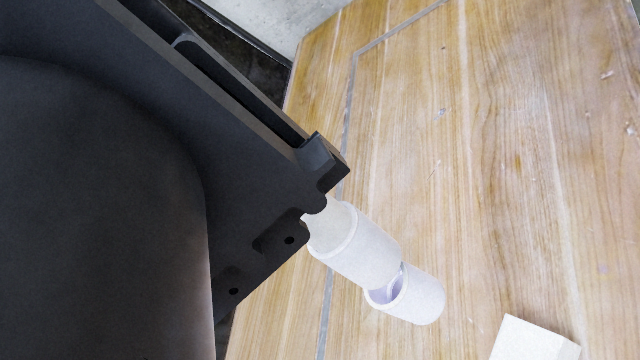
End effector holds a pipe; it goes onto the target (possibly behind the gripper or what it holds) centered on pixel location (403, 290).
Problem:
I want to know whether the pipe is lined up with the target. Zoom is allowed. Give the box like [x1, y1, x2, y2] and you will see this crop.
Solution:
[250, 100, 510, 360]
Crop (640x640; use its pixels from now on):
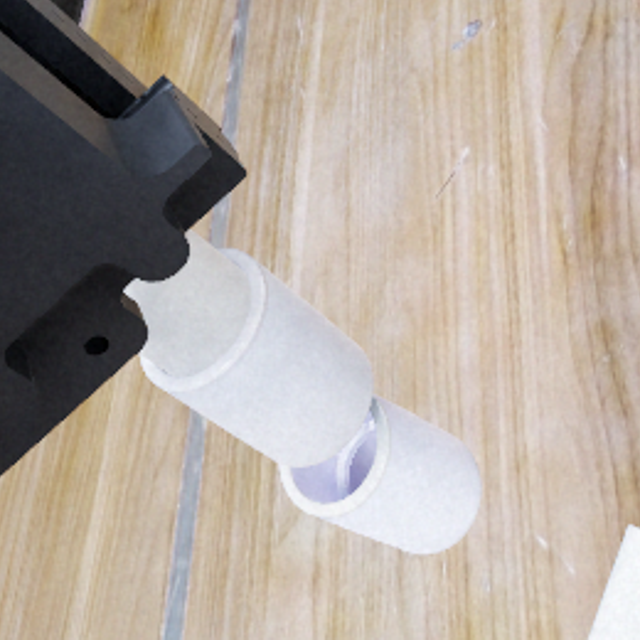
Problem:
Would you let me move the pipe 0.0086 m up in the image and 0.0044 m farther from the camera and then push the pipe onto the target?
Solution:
No. That move goes the wrong way. Tilt the pipe's rear end 7° down in the image, pivoting on its leading end. Shift the pipe 0.0086 m down in the image and 0.0044 m farther from the camera. Then slide it straight on.
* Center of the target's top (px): (378, 468)
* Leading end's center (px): (312, 399)
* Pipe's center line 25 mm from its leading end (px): (250, 353)
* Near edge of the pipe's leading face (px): (365, 423)
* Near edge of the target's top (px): (418, 488)
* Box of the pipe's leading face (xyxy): [255, 334, 375, 468]
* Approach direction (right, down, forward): [0.70, 0.42, 0.57]
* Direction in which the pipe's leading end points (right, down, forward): [0.64, 0.52, 0.57]
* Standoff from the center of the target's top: 0.0378 m
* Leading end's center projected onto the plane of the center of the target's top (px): (404, 444)
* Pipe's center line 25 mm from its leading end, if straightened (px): (242, 365)
